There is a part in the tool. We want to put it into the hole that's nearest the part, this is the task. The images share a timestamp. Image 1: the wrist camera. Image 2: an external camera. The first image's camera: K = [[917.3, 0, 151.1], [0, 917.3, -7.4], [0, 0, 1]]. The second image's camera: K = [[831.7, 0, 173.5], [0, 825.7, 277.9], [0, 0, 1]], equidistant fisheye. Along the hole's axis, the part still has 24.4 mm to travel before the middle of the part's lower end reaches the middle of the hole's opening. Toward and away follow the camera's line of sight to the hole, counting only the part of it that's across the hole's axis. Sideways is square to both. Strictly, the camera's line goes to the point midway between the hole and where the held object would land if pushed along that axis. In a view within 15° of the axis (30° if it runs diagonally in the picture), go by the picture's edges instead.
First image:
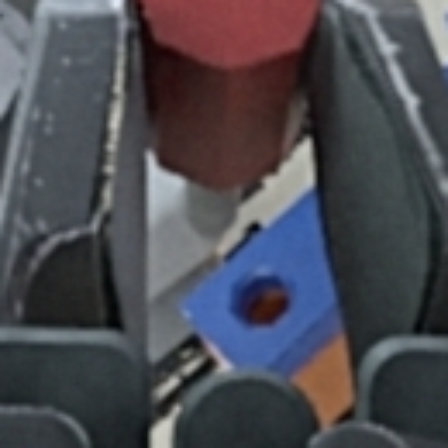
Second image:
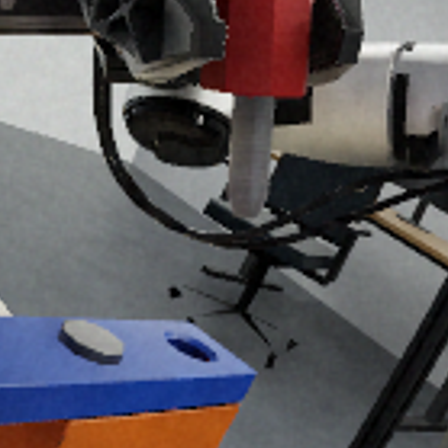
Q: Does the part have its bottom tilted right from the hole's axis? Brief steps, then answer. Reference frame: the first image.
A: Bottom at (209, 227)
30 mm back along its center line: (222, 76)
If it were straight, that would be at (118, 77)
The difference has a component of 88.1 px right
At about 9.24 px/mm, that's 88.1 / 9.24 = 9.5 mm
Its upper end leans asin(9.5 / 30) = 18° that way, so its bottom points left
Answer: no
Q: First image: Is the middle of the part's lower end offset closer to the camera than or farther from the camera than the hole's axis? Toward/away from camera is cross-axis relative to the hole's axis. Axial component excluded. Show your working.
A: The first image: bottom at (209, 227), hole at (262, 297)
The second image: bottom at (245, 216), hole at (190, 346)
Let g be the gap along the axis, d the offset away from the first image's camera, and s the offset to the right in the first image
s ≈ -1.3 mm
In the first image it looks 10.6 mm out along the axis: 0.55 g + 0.83 d + 0.01 s = 10.6
In the second image it looks 24.2 mm out along the axis: 0.95 g - 0.22 d - 0.23 s = 24.2
Solving: g = 24.4 mm, d = -3.4 mm
Answer: closer
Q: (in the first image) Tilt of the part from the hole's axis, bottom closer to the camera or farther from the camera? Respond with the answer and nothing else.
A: farther
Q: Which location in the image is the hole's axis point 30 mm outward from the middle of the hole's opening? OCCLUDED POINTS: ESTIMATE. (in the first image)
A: (192, 179)
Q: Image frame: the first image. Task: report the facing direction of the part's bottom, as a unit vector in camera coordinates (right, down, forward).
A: [0.00, 0.71, 0.70]
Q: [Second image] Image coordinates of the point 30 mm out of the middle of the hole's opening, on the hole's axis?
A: (267, 194)
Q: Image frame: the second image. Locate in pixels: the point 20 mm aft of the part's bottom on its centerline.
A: (253, 101)
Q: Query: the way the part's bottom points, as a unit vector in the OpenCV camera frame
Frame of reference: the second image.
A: [-0.05, 0.95, 0.30]
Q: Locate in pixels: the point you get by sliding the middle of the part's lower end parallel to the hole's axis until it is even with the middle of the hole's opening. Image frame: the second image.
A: (185, 337)
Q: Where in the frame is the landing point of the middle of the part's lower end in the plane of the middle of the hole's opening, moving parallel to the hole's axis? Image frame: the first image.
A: (265, 319)
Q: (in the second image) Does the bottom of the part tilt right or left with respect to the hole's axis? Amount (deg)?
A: 22° right
